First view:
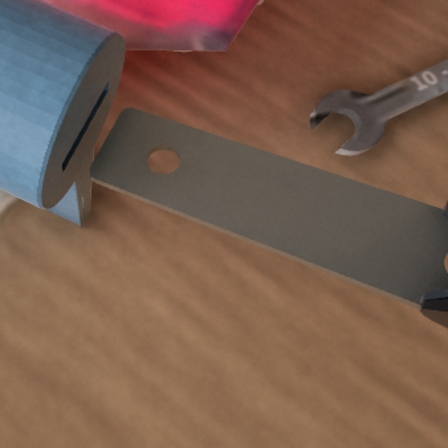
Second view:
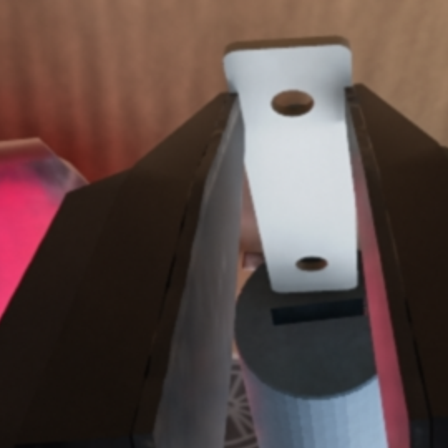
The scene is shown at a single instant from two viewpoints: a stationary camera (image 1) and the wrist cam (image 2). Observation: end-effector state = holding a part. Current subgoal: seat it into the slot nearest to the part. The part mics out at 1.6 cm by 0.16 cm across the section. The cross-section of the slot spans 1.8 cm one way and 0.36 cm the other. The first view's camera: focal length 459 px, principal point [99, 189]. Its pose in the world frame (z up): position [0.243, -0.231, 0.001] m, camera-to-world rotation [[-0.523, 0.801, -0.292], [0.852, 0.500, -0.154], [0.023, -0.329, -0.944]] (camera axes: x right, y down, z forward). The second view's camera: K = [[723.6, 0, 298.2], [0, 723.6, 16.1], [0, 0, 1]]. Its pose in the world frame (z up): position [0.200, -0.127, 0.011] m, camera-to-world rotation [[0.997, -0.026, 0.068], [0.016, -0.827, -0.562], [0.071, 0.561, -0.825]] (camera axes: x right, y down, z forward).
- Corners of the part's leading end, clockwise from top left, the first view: [124, 105], [125, 110], [86, 179], [85, 174]
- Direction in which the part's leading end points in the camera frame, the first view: [-0.89, -0.35, 0.29]
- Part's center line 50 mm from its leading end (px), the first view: [410, 249]
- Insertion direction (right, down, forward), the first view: [-0.90, -0.42, 0.12]
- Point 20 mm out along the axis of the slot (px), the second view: [310, 243]
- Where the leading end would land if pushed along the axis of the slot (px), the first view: [86, 132]
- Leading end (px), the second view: [314, 286]
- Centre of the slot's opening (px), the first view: [86, 125]

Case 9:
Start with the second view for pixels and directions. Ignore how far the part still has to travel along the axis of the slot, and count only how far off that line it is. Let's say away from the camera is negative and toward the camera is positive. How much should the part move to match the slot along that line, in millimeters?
+2.7 mm

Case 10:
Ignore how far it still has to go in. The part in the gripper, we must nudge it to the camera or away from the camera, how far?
To the camera, 2.7 mm.

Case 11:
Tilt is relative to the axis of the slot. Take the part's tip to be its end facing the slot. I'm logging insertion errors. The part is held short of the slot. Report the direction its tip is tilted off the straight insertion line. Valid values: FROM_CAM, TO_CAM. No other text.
FROM_CAM

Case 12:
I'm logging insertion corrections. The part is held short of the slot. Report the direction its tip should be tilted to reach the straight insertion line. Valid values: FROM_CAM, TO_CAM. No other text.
TO_CAM
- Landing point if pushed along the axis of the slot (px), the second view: [316, 299]
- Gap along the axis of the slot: 4.0 mm
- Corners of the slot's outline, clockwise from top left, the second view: [270, 308], [363, 297], [366, 314], [271, 326]
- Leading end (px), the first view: [106, 141]

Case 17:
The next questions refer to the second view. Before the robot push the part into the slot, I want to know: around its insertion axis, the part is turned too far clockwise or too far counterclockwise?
Too far clockwise

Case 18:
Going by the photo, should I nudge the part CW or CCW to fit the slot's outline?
Nudge it 4° CCW.
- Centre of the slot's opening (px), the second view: [318, 311]
